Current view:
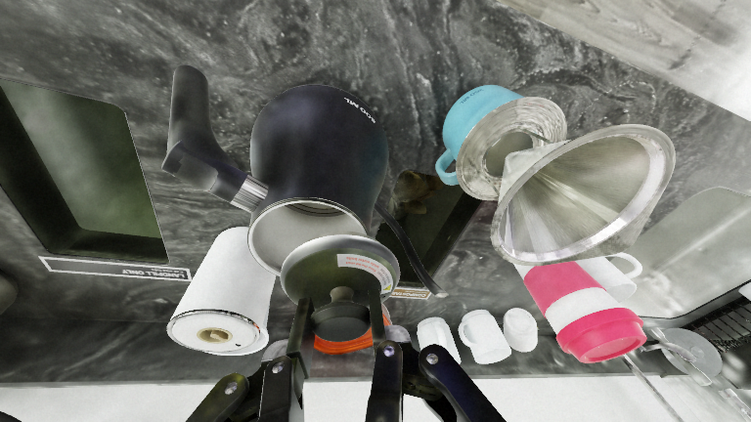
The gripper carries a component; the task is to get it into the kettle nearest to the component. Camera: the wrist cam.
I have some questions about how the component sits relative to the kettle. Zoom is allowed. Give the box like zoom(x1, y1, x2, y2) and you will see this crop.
zoom(180, 80, 460, 360)
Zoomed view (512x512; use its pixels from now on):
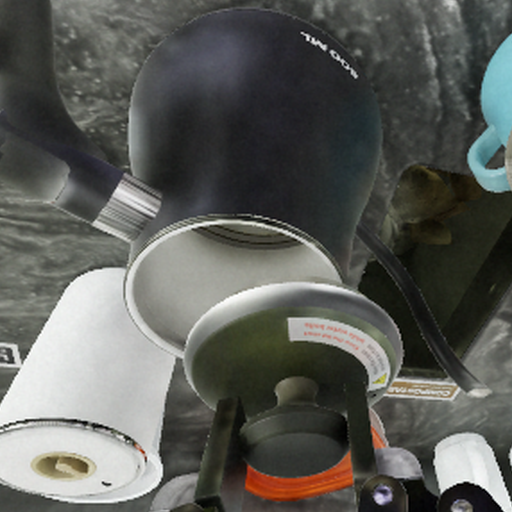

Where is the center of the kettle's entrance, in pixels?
(239, 305)

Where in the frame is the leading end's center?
(296, 337)

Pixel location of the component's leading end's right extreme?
(380, 339)

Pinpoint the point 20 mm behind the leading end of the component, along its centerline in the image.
(296, 381)

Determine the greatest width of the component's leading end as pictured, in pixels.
175

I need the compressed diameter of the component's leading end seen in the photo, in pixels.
113

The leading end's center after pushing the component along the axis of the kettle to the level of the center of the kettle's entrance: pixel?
(296, 332)

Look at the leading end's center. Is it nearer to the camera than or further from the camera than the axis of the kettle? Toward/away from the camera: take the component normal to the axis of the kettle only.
Further

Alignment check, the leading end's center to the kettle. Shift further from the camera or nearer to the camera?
Nearer

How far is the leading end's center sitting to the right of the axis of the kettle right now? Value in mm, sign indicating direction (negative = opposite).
22.5
